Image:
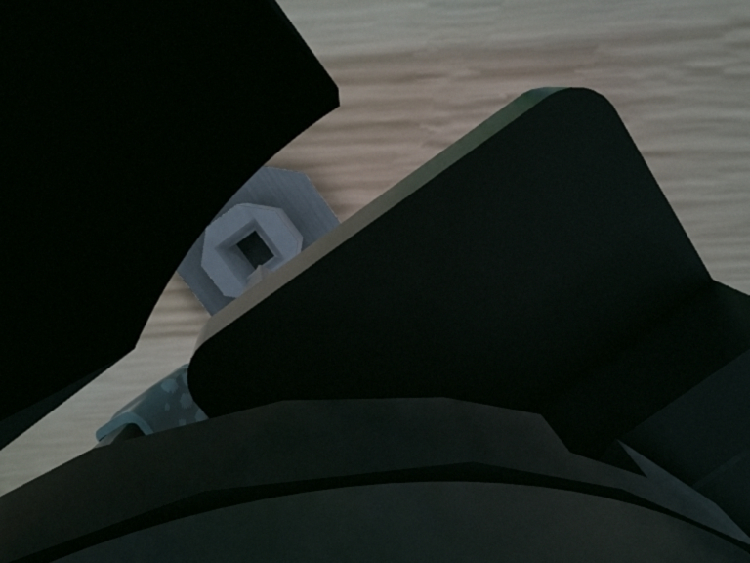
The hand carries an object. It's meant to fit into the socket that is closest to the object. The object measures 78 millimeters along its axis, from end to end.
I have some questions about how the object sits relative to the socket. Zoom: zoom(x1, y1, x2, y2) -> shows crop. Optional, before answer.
zoom(160, 160, 360, 360)
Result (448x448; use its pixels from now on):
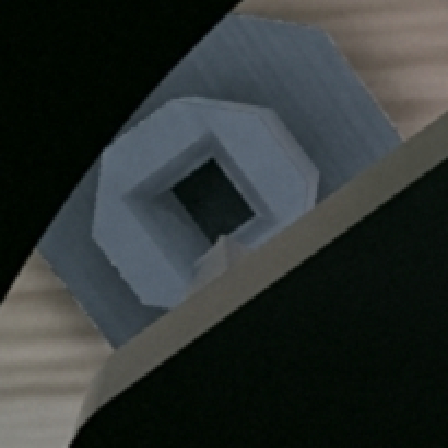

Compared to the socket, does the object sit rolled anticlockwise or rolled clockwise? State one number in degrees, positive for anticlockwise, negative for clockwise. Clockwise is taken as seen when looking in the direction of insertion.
+22

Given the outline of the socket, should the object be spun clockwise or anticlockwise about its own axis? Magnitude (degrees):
22° clockwise

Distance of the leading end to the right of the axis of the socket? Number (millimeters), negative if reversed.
+6.7

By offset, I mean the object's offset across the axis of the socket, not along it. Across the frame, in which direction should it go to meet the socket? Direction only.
left

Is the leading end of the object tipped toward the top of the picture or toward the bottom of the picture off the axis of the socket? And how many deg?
Unclear from this view: probably between 27° up and 23° down. I'd look again from closer, or from another side.

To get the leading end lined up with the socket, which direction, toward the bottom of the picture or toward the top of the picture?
Up

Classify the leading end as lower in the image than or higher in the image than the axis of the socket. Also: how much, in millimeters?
4.4 mm lower

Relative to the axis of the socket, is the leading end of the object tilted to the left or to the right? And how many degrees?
Hard to tell from this view: somewhere between 19° left and 32° right. A closer look or another angle would help.

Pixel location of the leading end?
x=234, y=275

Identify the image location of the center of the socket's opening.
x=200, y=209

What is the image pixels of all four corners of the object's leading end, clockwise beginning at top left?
x=222, y=229, x=283, y=263, x=246, y=320, x=185, y=287

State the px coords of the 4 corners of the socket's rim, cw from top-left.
x=126, y=198, x=210, y=136, x=273, y=221, x=190, y=282

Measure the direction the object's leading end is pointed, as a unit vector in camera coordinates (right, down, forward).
[-0.19, -0.35, 0.92]

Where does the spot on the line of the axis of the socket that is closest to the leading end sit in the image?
x=167, y=231

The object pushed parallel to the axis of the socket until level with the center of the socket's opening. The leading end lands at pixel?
x=258, y=247
